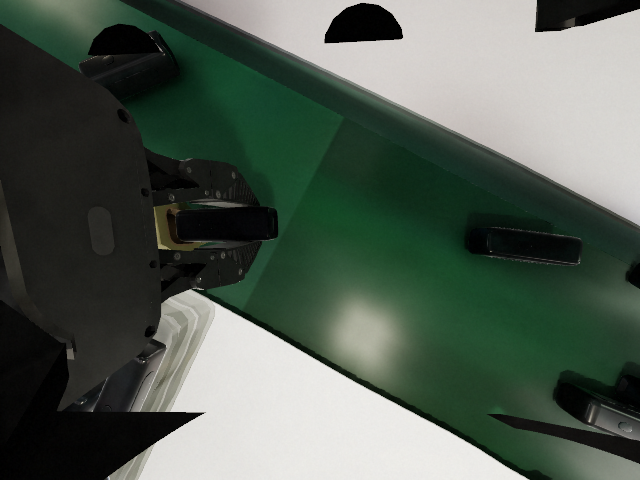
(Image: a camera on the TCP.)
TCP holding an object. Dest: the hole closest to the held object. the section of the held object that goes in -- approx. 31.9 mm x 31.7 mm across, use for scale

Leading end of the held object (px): [186, 225]
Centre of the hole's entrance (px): [182, 226]
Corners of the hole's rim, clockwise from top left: [165, 207], [191, 212], [196, 243], [171, 244]
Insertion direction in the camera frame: [-0.99, 0.17, 0.02]
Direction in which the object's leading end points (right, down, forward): [-0.98, 0.01, 0.18]
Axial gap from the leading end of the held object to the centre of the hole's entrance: 0.50 cm
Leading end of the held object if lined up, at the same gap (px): [186, 226]
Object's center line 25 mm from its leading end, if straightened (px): [210, 221]
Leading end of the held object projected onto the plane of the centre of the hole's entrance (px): [182, 226]
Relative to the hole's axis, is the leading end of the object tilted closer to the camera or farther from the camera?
Farther
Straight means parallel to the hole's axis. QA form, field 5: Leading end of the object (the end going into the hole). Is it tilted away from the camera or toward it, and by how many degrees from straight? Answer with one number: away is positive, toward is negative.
10°
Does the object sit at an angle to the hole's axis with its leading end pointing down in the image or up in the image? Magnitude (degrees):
7° up
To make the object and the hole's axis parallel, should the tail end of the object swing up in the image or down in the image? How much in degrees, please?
7° up
